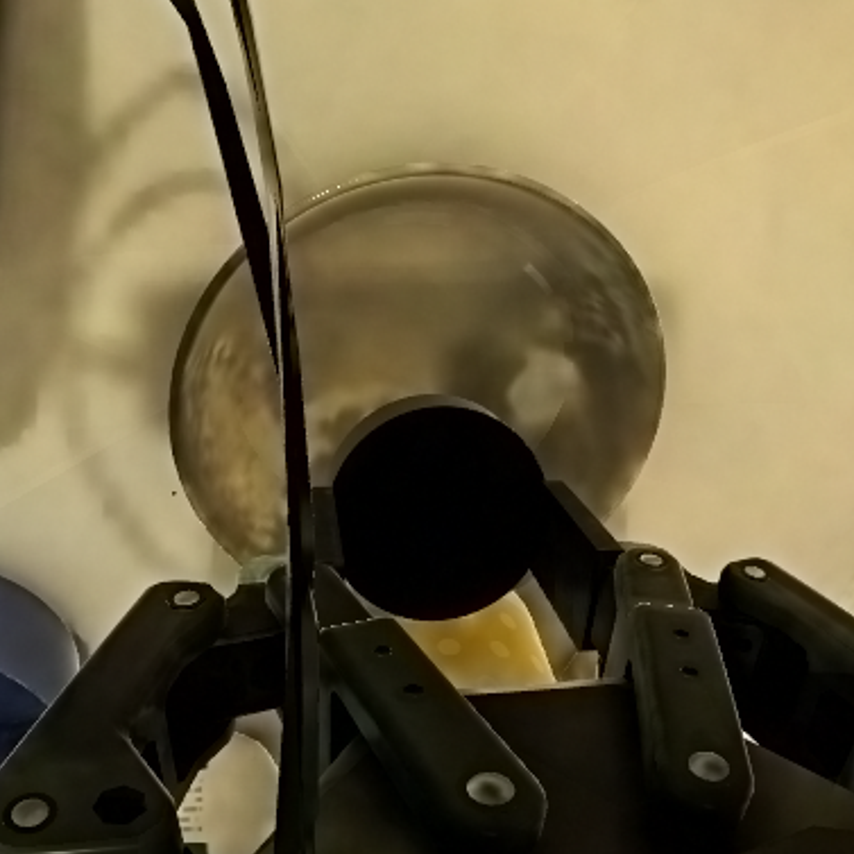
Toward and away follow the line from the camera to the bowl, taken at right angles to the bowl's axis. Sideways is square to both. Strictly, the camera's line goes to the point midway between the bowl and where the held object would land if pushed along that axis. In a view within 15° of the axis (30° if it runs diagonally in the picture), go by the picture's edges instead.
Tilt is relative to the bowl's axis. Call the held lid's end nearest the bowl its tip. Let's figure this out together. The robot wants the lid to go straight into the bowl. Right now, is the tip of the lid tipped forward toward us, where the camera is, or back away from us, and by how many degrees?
Back away from us, 17 degrees.

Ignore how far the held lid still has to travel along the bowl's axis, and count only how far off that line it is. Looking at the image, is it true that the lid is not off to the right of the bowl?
Yes

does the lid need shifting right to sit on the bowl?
yes
